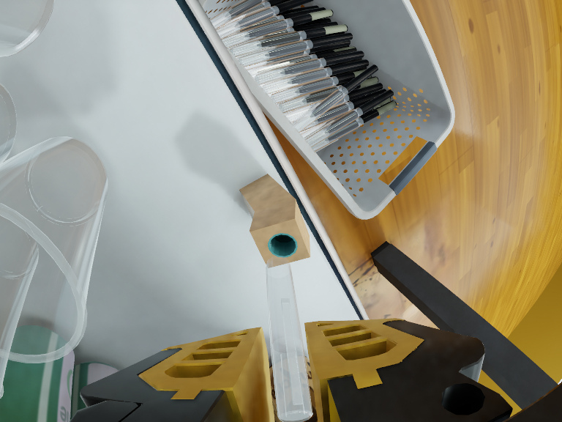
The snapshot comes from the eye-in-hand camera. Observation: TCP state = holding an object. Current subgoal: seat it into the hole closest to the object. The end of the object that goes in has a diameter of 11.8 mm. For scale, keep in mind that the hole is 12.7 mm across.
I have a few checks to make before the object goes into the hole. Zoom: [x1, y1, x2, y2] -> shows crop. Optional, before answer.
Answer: [220, 240, 350, 370]
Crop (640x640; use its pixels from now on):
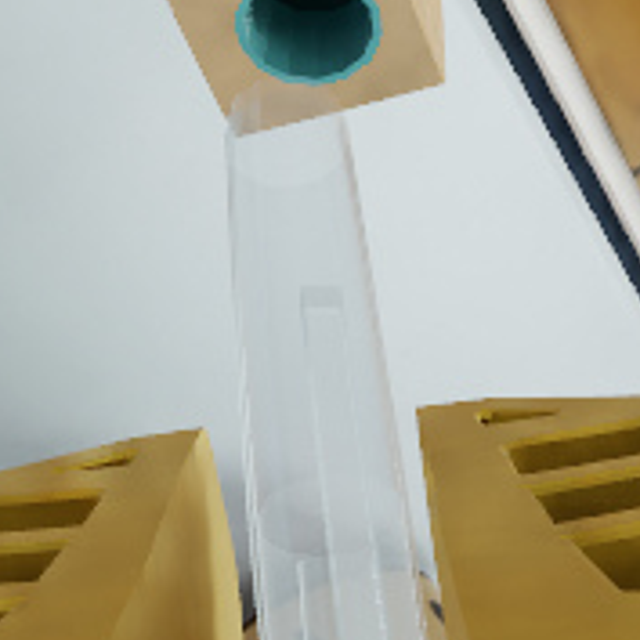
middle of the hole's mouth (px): (308, 26)
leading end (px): (284, 119)
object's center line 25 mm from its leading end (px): (306, 315)
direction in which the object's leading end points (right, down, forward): [-0.08, -0.48, 0.87]
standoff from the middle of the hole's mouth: 9.7 mm
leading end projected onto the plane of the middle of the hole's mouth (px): (291, 59)

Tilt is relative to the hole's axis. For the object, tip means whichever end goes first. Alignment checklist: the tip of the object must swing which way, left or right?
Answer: right

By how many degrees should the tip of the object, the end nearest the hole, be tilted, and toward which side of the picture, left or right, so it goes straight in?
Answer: 8° to the right

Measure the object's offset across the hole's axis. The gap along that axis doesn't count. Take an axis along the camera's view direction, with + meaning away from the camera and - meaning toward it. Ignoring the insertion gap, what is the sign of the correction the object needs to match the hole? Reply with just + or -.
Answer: -

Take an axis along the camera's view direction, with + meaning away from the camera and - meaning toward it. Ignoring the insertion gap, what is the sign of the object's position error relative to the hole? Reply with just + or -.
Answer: +
